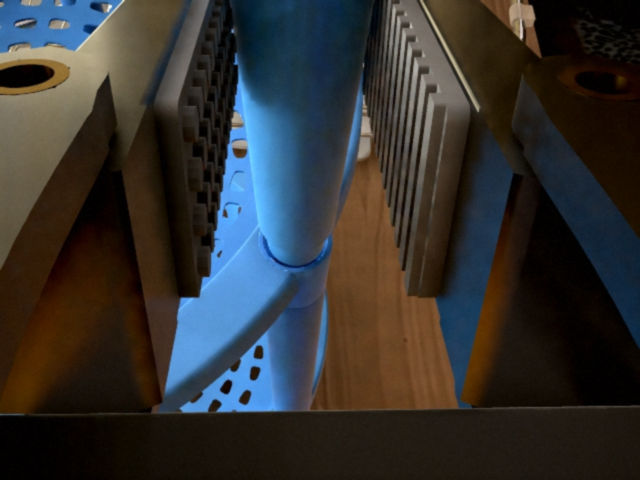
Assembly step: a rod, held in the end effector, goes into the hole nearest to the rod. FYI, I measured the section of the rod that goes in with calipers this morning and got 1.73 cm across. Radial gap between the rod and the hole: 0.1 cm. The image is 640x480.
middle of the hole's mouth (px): (295, 238)
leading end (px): (295, 239)
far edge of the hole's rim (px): (296, 211)
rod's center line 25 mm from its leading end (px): (296, 207)
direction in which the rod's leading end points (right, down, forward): [-0.04, 0.34, 0.94]
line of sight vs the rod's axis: 19.8 degrees
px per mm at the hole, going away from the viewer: 2.9
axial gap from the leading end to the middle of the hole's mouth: 3 mm
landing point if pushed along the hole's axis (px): (295, 243)
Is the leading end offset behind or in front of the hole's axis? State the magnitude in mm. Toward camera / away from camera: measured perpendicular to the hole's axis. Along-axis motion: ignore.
2 mm in front
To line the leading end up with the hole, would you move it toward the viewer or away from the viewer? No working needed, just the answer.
away
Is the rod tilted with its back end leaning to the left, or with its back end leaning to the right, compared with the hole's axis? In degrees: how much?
0.0 degrees
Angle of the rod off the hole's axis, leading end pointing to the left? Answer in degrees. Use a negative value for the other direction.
0.0
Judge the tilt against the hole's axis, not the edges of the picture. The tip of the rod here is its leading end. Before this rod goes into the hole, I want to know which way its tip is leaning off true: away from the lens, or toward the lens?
Away from the lens
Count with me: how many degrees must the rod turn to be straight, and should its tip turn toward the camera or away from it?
8.4 degrees, toward the camera.
